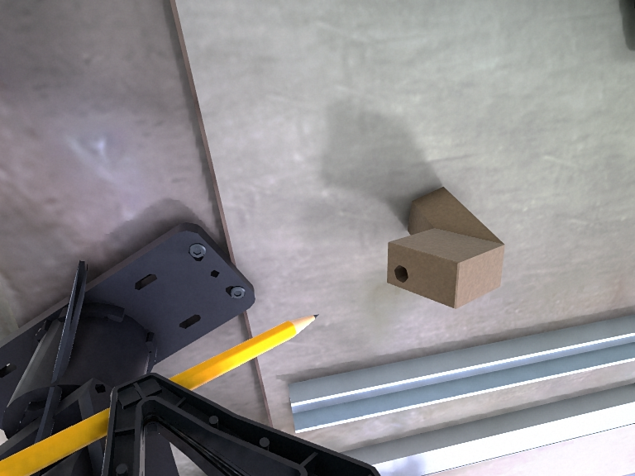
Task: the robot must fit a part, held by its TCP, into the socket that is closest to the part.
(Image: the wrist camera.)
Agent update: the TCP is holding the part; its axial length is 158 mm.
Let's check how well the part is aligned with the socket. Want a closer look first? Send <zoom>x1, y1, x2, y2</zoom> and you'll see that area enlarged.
<zoom>260, 150, 470, 360</zoom>
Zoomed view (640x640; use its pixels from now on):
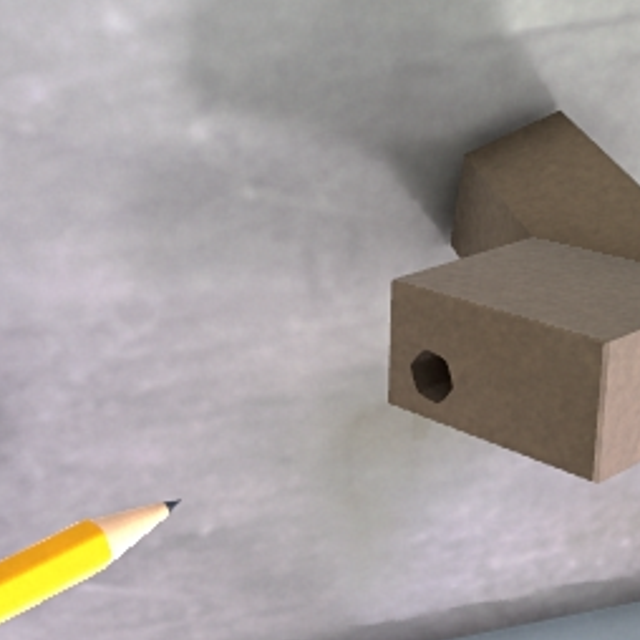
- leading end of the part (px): x=181, y=499
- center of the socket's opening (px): x=431, y=376
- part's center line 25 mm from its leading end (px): x=41, y=571
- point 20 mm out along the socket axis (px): x=345, y=408
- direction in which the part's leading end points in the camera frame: [0.73, -0.26, 0.63]
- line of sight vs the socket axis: 44.2°
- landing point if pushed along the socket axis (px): x=422, y=405
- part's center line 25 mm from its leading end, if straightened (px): x=33, y=558
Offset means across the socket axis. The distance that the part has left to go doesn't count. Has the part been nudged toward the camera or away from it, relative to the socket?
Away from it
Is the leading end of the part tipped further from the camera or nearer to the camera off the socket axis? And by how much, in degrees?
further, 1.7°
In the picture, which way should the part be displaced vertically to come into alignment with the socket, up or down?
Up
